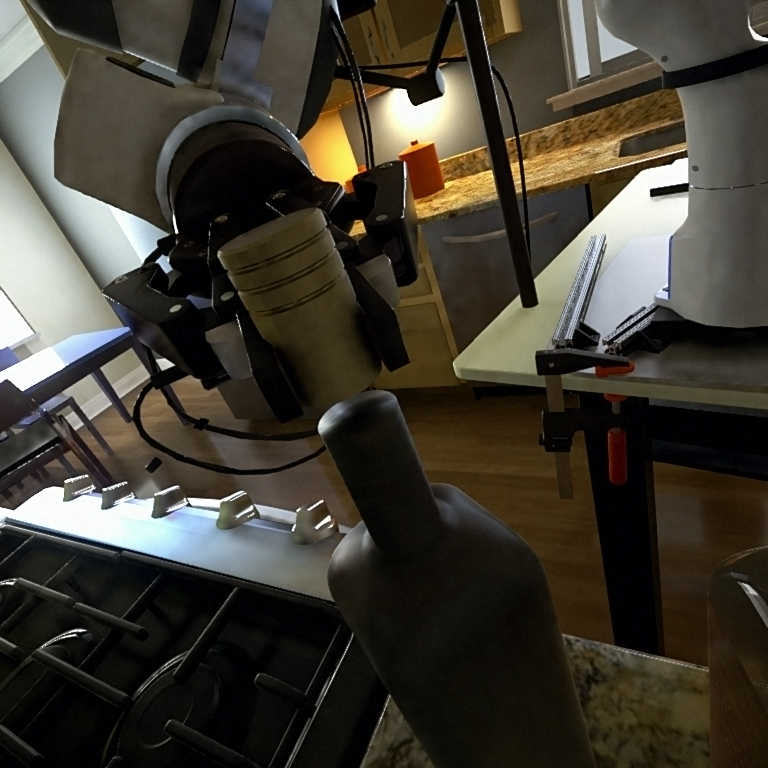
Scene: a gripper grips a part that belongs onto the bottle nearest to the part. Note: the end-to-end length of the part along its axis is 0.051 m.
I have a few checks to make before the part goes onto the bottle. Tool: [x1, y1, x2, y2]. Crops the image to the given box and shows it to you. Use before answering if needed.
[170, 160, 520, 510]
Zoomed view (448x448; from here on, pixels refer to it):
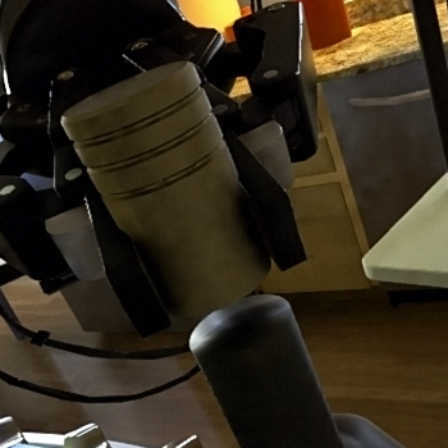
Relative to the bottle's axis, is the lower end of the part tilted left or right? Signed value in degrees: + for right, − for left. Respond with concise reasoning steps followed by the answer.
Lower end at [216, 281]
50 mm back along its center line: [127, 92]
If it were straight, that would be at [131, 90]
The difference has a component of 4.8 px left
At about 4.64 px/mm, that's 4.8 / 4.64 = 1.0 mm
Its top leans asin(1.0 / 50) = 1° that way, so its lower end points right
Answer: 1
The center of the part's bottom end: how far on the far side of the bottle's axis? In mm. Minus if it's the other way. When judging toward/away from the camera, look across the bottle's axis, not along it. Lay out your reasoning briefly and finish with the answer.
Lower end at [216, 281], bottle at [239, 325]
Gap along the axis ≈ 14.7 mm
Pushed straight on, it lands at [237, 327]
Its miss has a component of 0.8 px closer to the camera
Scale that way ≈ 1.85 px/mm
Offset = 0.8 / 1.85 = 0.4 mm
Answer: -0.4
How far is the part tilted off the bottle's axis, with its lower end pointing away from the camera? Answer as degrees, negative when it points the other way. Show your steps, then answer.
If it were straight, the part would be seen about 65° from end-on
It's seen about 64° from end-on
Its top leans 65 - 64 = 1° closer to the camera, so its lower end points farther from the camera
Answer: 1
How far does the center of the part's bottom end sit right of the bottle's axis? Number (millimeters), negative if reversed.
-0.8
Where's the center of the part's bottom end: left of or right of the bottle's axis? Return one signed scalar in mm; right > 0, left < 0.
-0.8
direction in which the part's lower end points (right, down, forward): [0.34, 0.81, 0.48]
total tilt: 1°
